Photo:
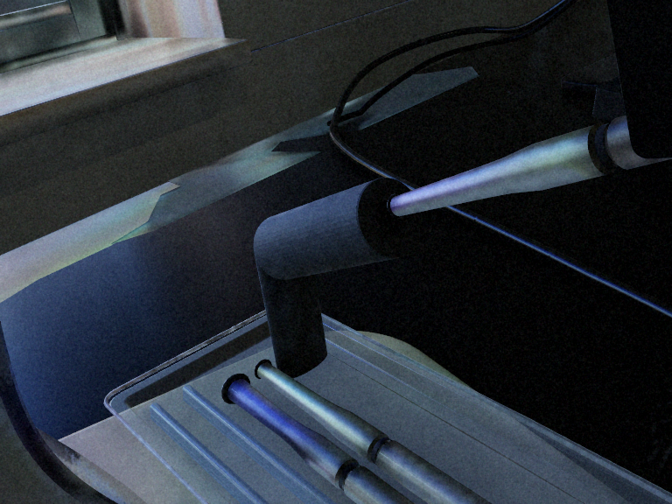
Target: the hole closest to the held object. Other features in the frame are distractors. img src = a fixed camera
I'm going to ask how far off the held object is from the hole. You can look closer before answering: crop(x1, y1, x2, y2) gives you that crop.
crop(270, 120, 510, 360)
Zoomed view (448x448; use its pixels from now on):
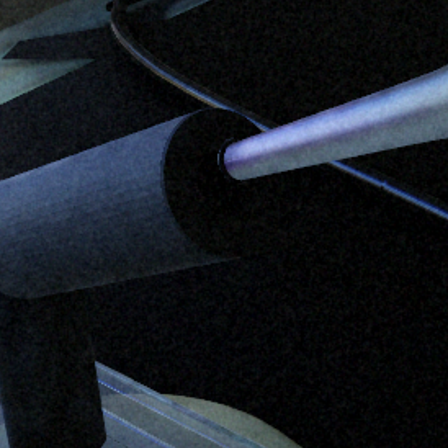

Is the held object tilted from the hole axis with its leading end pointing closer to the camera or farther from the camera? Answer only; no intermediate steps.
Closer

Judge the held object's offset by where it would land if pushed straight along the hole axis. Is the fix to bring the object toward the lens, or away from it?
Away from the lens, 7 mm.

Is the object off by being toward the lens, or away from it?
Toward the lens, 7 mm.

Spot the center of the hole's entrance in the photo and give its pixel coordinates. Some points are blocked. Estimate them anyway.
[225, 182]

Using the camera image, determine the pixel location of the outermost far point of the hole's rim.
[251, 174]

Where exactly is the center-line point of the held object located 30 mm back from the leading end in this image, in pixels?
[402, 115]

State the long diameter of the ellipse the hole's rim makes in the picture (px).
70 px

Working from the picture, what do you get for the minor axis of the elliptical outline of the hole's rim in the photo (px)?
54 px

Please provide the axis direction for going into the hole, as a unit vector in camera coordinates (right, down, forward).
[-0.54, 0.13, 0.83]

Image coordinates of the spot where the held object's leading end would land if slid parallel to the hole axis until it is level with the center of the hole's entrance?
[182, 176]
